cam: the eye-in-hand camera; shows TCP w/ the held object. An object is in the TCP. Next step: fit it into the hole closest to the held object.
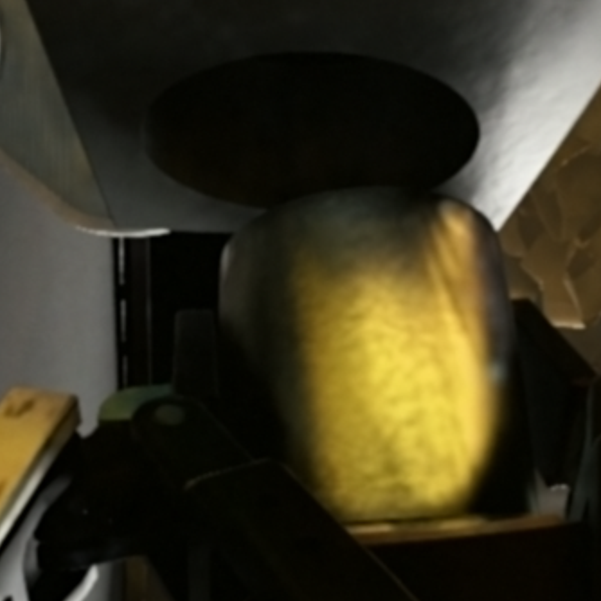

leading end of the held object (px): [360, 247]
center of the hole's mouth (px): [310, 147]
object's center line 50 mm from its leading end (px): [374, 495]
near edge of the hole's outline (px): [302, 51]
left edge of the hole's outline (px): [141, 149]
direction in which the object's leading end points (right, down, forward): [0.01, -0.88, 0.48]
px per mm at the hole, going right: 5.7
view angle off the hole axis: 63 degrees
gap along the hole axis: 7.8 mm
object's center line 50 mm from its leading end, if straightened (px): [357, 496]
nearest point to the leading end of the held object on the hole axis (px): [310, 187]
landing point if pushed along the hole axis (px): [359, 212]
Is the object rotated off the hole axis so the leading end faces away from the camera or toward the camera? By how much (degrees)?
away, 4 degrees
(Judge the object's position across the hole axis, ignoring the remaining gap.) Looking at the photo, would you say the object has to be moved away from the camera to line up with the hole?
No
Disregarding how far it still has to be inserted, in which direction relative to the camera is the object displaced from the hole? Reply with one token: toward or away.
away
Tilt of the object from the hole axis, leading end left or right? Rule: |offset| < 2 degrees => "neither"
left
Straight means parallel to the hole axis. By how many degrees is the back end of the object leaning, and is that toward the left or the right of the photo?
3°, toward the right.
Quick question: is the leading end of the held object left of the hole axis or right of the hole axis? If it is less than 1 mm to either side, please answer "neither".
right
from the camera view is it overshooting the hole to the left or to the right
to the right
